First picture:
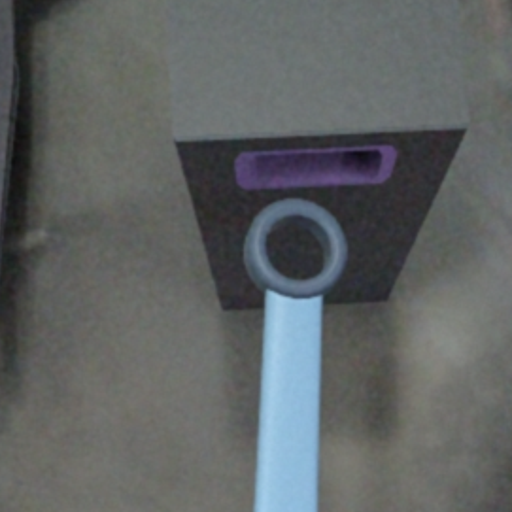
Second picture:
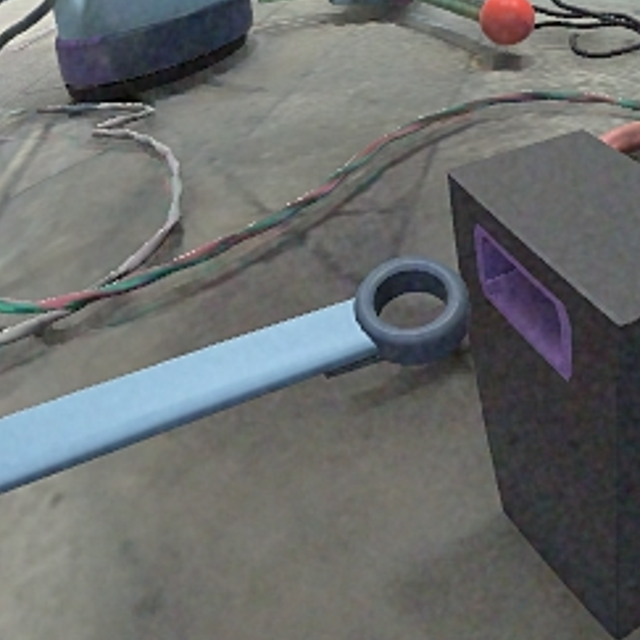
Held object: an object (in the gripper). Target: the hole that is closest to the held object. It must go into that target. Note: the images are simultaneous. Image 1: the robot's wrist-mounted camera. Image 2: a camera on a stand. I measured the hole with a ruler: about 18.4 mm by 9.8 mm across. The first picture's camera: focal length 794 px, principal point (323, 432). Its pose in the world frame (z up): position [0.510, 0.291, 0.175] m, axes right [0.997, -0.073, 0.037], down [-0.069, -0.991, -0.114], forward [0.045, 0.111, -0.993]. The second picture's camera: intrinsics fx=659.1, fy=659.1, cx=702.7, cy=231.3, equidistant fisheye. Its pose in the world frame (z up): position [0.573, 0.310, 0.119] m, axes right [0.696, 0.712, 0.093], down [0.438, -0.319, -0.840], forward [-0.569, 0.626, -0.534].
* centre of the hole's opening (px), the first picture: (315, 168)
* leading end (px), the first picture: (297, 203)
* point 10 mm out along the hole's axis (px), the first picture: (320, 237)
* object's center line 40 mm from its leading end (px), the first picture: (286, 496)
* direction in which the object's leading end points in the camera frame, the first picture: [0.03, -0.99, 0.10]
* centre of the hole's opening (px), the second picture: (519, 299)
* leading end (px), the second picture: (465, 291)
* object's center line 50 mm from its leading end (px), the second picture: (85, 424)
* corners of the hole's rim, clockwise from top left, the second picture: (480, 232), (560, 308), (562, 371), (486, 292)
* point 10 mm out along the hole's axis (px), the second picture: (447, 330)
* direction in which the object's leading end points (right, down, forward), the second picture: [0.78, -0.28, 0.56]
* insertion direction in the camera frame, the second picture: [0.71, -0.32, 0.63]
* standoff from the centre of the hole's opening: 6 mm
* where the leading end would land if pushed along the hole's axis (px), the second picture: (505, 274)
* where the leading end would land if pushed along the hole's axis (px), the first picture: (294, 163)
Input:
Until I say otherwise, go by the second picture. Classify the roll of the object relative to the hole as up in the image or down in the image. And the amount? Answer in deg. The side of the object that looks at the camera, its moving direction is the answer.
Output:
down, 11 degrees
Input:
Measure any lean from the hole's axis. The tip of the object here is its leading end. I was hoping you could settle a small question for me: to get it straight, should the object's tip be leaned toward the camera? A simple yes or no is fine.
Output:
No
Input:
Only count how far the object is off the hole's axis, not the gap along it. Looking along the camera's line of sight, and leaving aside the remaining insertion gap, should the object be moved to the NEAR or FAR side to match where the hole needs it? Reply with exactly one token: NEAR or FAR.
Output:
NEAR
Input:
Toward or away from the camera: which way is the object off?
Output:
Away from the camera
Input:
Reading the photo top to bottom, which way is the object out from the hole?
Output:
Toward the top
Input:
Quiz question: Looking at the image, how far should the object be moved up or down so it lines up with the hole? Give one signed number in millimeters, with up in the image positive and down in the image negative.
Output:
-3 mm
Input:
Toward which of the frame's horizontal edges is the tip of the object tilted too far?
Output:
Toward the bottom edge
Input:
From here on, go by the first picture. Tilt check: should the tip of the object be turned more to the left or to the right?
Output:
left
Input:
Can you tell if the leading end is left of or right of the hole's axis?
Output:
left
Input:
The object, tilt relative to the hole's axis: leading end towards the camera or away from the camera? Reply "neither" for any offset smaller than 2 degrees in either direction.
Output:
neither
